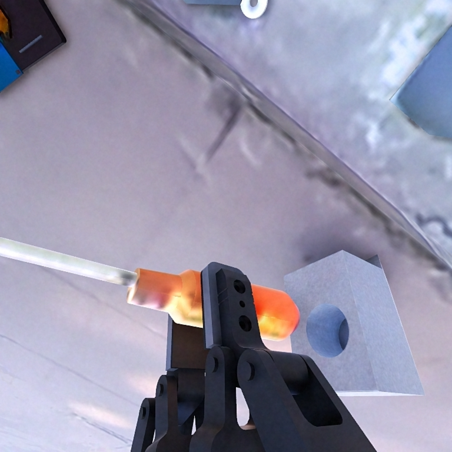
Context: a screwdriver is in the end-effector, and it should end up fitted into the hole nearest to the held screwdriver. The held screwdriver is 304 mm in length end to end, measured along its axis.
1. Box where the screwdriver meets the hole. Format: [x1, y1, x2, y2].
[100, 130, 370, 400]
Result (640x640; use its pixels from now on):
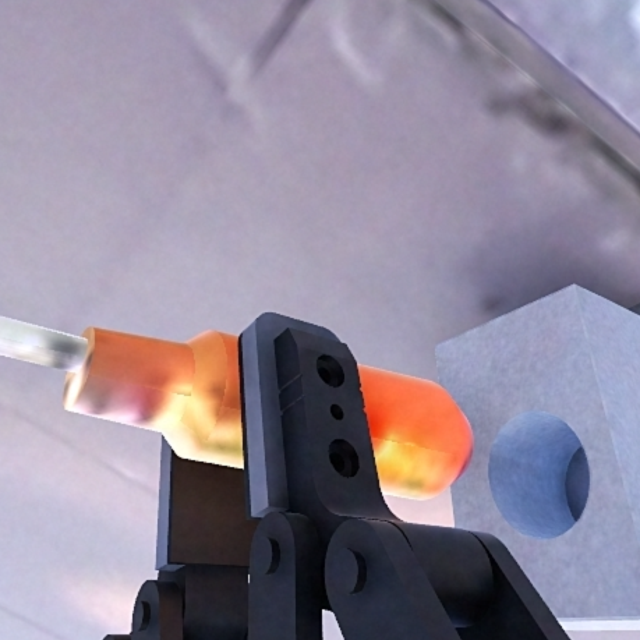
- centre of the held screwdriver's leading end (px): (447,444)
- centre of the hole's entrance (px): (535,472)
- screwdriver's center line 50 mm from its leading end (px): (287,408)
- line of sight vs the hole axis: 37 deg
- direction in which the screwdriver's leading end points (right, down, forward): [0.82, 0.32, 0.47]
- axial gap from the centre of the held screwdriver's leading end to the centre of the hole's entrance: 21 mm
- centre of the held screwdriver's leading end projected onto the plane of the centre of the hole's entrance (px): (502,457)
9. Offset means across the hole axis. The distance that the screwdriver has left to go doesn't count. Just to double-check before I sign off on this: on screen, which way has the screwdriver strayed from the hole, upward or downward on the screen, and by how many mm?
Upward, 2 mm
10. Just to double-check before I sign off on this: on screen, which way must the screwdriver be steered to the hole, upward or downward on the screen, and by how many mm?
Downward, 2 mm
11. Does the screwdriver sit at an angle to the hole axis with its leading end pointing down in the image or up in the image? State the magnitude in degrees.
up, 1 deg
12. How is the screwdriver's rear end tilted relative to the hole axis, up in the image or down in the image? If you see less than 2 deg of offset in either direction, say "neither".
neither
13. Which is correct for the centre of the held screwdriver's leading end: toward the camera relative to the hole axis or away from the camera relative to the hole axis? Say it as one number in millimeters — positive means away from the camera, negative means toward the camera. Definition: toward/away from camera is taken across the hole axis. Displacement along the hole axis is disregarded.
11
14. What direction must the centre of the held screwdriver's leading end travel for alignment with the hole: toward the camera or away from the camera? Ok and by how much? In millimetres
toward, 11 mm
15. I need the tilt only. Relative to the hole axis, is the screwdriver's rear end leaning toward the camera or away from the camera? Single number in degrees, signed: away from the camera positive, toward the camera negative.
0
